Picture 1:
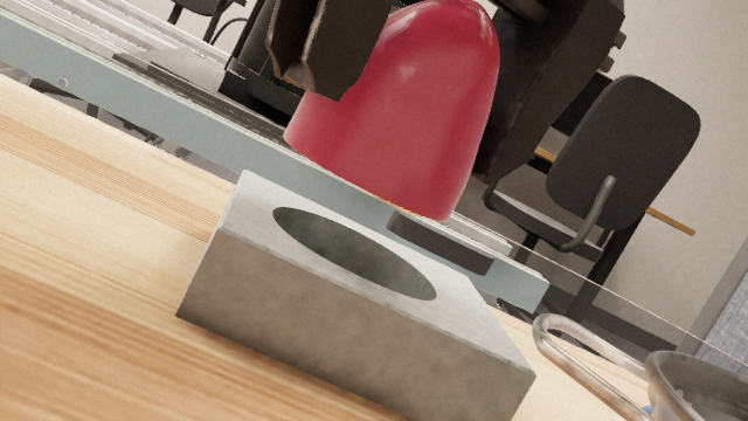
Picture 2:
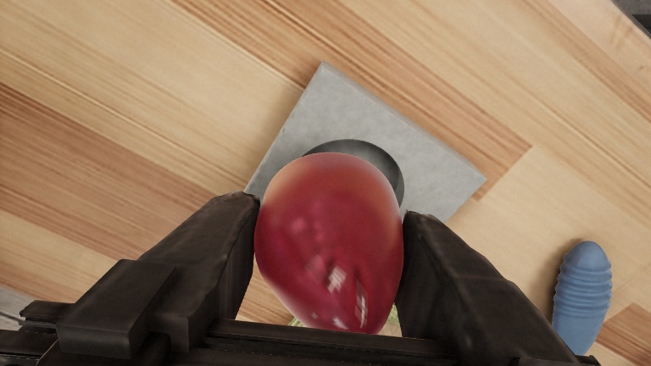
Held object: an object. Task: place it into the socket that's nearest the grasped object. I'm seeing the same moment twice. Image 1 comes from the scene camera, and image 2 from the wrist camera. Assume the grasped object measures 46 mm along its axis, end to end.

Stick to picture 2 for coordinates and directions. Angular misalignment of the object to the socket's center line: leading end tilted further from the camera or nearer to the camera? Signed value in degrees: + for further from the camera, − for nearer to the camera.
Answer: 0
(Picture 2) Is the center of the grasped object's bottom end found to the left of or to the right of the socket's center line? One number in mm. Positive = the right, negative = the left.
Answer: -5.6
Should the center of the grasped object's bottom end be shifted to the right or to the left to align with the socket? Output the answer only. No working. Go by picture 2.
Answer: Right
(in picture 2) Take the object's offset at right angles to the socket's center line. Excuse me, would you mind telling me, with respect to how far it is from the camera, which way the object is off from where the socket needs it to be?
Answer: Too near the camera
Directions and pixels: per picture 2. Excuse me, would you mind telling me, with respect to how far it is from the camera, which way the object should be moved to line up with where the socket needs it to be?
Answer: Farther from the camera
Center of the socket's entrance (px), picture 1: [355, 251]
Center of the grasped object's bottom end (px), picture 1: [365, 177]
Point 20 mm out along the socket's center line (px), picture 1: [395, 175]
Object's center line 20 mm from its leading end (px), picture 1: [406, 98]
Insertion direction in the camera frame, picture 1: [-0.46, 0.87, 0.16]
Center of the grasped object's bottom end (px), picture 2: [329, 212]
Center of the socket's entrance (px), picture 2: [344, 194]
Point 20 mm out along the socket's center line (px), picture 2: [347, 224]
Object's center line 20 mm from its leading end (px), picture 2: [328, 252]
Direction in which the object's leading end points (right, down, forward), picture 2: [0.02, -0.45, 0.89]
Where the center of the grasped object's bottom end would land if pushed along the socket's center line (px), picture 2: [329, 188]
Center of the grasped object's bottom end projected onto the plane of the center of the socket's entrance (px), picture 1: [332, 241]
